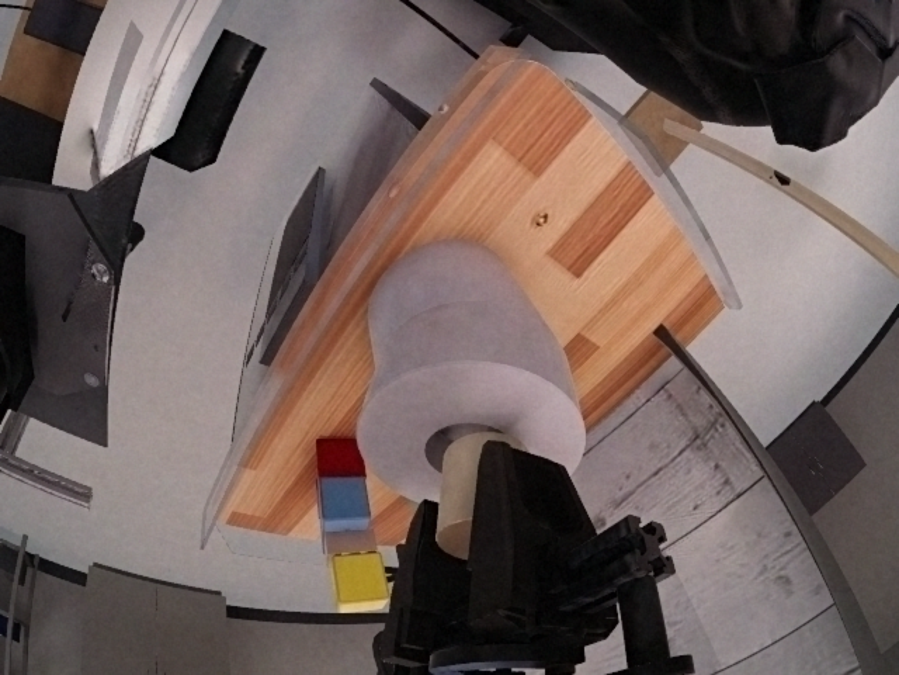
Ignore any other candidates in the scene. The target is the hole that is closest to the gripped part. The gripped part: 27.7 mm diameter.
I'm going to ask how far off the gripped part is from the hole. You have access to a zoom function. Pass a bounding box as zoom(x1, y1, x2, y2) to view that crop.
zoom(410, 360, 620, 570)
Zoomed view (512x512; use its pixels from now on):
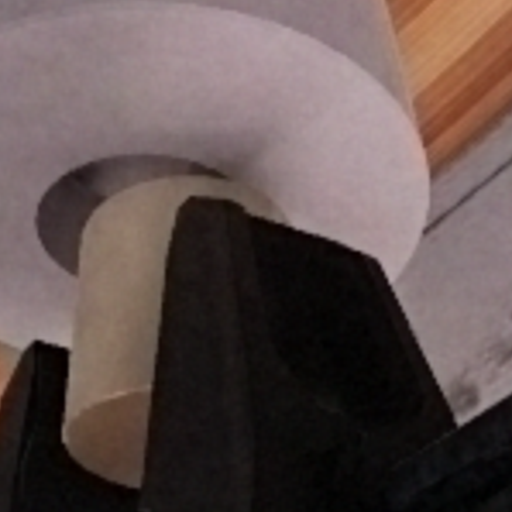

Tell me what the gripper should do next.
Move the gripped part 5.5 mm to the left and 2.4 mm further from the camera. Then push it straight in.

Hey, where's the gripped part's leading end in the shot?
(187, 244)

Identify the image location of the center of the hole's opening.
(146, 230)

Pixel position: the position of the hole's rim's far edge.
(145, 295)

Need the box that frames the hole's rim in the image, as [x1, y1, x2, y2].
[36, 154, 258, 295]

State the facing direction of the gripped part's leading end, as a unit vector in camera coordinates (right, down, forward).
[0.06, -0.55, 0.83]

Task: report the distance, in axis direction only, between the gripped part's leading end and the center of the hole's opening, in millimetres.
4.2

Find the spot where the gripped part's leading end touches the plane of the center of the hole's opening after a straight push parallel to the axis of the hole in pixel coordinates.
(188, 220)

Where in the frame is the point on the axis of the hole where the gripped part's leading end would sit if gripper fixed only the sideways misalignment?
(145, 254)

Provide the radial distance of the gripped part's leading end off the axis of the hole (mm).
6.0
